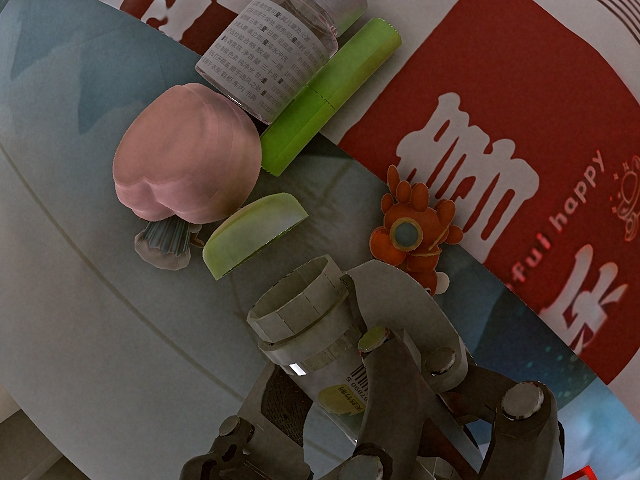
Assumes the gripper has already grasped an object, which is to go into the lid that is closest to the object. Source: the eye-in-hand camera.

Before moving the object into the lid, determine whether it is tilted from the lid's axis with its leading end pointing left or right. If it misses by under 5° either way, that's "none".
none
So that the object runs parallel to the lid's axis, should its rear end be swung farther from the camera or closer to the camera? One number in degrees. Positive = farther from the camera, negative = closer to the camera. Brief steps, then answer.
If it were straight, the object would be seen about 97° from end-on
It's seen about 103° from end-on
Its rear end leans 103 - 97 = 6° farther from the camera, so its leading end points closer to the camera
Final answer: -6
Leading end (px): (288, 286)
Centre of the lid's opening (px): (262, 247)
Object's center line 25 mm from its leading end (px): (329, 338)
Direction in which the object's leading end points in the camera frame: [-0.58, -0.80, -0.17]
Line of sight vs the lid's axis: 89°
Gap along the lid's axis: 16.4 mm
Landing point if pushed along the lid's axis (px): (260, 248)
